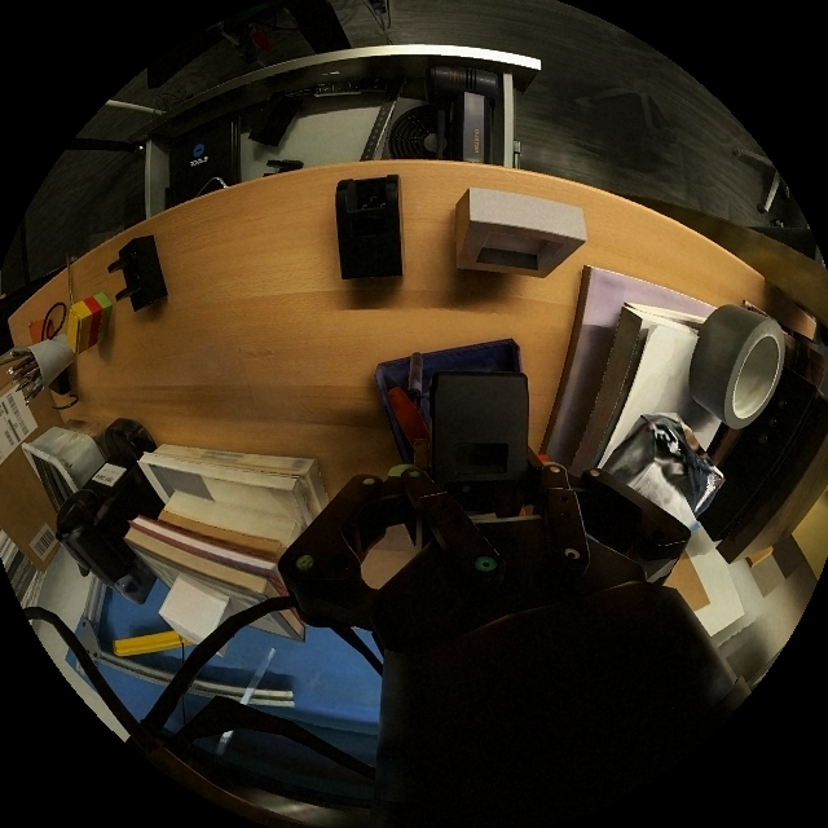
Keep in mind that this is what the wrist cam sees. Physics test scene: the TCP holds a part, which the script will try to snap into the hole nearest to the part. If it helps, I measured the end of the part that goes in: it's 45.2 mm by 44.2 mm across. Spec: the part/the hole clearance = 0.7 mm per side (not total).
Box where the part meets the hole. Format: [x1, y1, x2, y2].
[190, 130, 700, 640]
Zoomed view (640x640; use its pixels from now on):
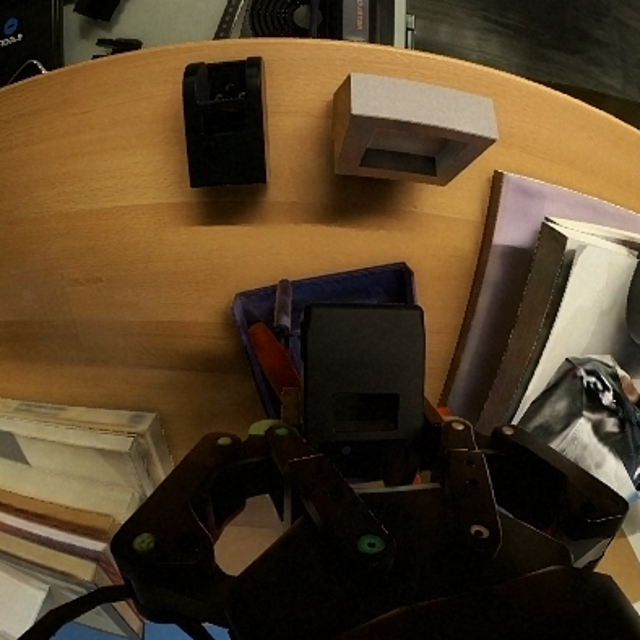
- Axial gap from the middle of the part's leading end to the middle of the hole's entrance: 0.0819 m
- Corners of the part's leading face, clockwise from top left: [305, 301], [424, 303], [392, 312], [301, 310]
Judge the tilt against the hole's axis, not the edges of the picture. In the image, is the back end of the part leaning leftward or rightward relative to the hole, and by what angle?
Rightward, 3°
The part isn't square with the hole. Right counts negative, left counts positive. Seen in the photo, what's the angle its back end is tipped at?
-3°
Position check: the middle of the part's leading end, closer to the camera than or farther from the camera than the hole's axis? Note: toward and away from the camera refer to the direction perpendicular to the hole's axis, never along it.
Closer
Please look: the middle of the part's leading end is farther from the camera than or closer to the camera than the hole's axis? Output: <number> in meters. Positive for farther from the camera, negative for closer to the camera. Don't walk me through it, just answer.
-0.0253
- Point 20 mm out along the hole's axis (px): [412, 189]
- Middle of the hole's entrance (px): [410, 154]
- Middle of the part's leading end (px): [356, 307]
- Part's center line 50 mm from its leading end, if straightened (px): [349, 425]
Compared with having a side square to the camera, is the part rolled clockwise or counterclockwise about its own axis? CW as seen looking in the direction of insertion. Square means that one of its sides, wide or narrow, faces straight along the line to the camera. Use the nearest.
Clockwise
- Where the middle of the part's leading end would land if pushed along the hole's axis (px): [357, 130]
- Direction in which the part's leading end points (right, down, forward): [0.00, -1.00, -0.04]
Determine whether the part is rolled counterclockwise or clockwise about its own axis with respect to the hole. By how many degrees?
0°
